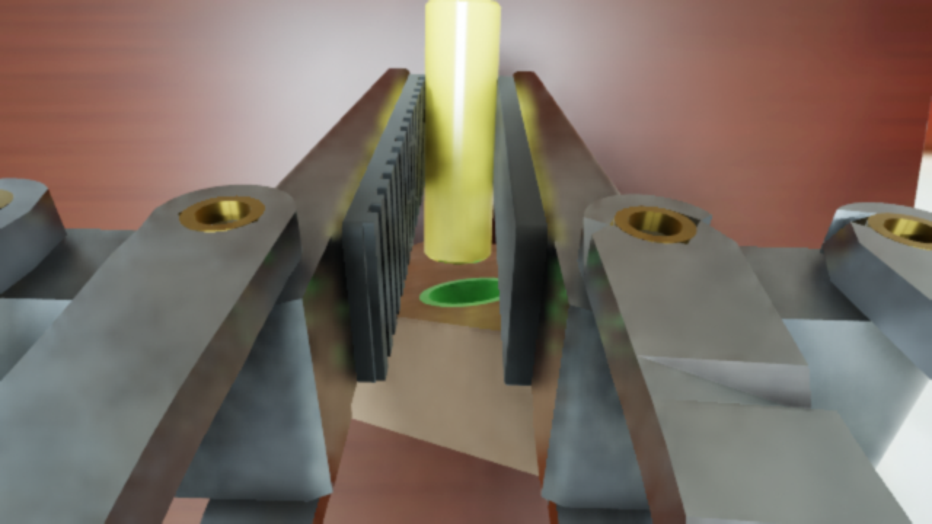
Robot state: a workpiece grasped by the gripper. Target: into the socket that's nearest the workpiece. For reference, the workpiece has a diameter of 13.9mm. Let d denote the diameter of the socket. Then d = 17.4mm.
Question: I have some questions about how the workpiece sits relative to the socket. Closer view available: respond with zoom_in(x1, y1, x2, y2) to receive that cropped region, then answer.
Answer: zoom_in(320, 0, 680, 360)
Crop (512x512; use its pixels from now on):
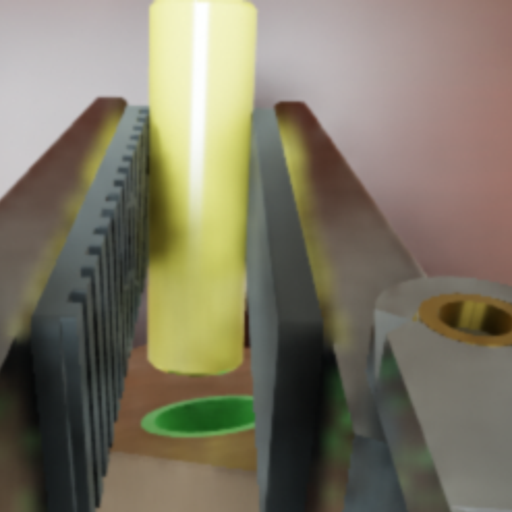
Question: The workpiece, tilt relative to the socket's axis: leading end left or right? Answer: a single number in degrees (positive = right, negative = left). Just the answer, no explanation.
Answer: -8
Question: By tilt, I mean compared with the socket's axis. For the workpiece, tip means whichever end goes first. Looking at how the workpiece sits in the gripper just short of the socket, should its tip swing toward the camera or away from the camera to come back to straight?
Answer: Its tip should swing 5° toward the camera.
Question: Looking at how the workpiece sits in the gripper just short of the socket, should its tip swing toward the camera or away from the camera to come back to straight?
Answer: Its tip should swing 5° toward the camera.
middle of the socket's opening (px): (212, 414)
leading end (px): (195, 371)
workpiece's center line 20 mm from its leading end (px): (198, 236)
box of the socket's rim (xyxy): [154, 398, 269, 432]
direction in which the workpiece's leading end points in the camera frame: [-0.03, 0.95, 0.31]
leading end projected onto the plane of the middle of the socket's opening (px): (200, 415)
